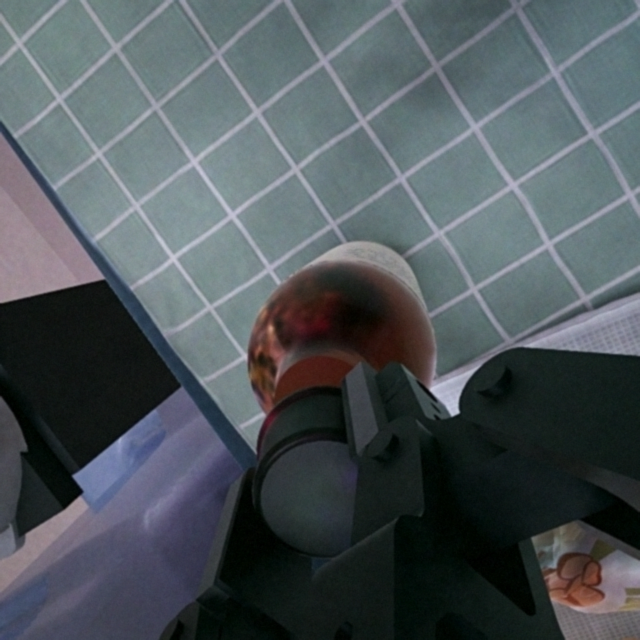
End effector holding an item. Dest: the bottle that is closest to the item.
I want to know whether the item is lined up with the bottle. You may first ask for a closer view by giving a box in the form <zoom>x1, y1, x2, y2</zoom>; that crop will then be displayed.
<zoom>180, 300, 430, 550</zoom>
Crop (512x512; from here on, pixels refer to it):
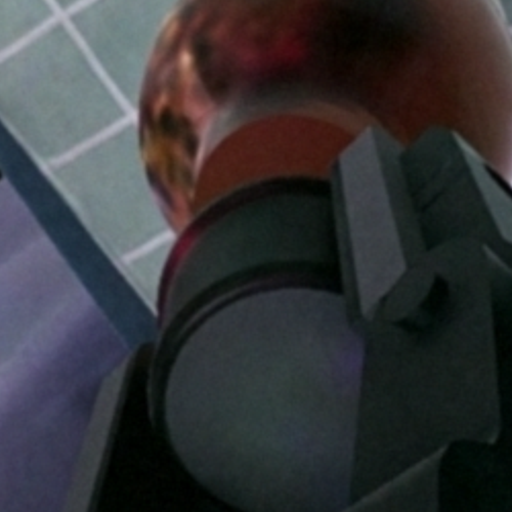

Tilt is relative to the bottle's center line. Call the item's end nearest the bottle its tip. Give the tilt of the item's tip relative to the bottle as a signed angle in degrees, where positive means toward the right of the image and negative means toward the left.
-7.5°

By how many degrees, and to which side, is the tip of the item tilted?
7.5° to the left

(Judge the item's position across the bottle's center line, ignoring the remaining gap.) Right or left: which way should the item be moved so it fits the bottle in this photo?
left

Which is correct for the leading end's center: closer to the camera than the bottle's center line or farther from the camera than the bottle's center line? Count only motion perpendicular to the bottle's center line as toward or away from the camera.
Farther

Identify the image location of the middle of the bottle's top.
[294, 214]

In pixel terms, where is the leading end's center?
[297, 304]

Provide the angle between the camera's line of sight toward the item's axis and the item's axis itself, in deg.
28.6

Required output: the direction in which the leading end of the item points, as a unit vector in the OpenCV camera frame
[0.01, -0.24, 0.97]

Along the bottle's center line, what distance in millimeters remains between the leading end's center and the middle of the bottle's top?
7.6 mm

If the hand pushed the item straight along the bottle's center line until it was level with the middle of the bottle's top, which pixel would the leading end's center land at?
[305, 276]
